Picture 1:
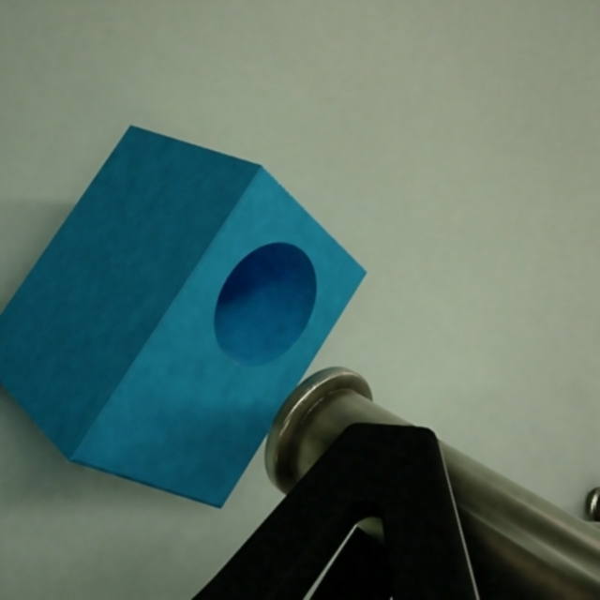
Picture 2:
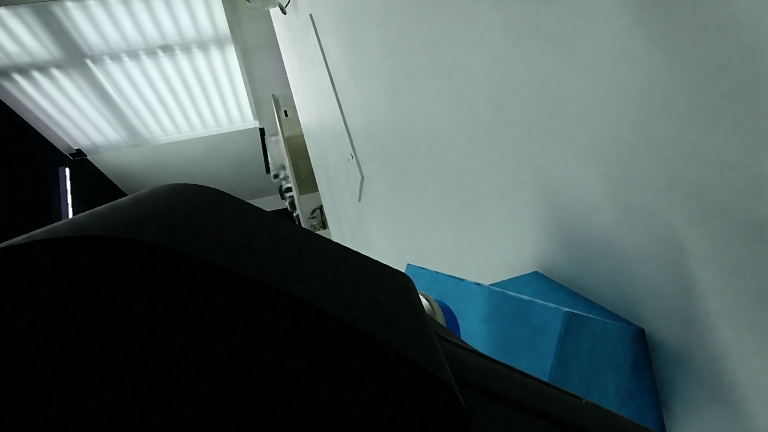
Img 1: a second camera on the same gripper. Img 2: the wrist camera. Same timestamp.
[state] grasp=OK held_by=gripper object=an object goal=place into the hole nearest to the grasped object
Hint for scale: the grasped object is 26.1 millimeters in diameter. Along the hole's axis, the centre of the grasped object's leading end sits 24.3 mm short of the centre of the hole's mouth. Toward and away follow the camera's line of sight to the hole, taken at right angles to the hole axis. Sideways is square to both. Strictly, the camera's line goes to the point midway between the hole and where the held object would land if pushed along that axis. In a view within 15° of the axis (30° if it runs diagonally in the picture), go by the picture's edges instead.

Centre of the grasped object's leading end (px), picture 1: (315, 429)
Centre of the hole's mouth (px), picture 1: (268, 305)
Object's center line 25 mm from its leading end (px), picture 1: (420, 497)
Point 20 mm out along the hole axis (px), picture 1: (334, 340)
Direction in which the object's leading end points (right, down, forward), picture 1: [-0.67, -0.32, 0.67]
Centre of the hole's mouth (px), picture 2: (428, 339)
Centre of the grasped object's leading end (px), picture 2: (412, 338)
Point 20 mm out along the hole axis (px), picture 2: (384, 334)
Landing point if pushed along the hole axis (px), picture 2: (467, 345)
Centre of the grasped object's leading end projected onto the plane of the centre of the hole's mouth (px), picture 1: (238, 376)

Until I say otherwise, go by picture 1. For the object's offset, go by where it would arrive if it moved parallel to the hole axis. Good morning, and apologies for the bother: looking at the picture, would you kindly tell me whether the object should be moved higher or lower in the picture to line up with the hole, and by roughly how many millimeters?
Higher, by 16.2 mm

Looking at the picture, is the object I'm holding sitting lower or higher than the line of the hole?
lower
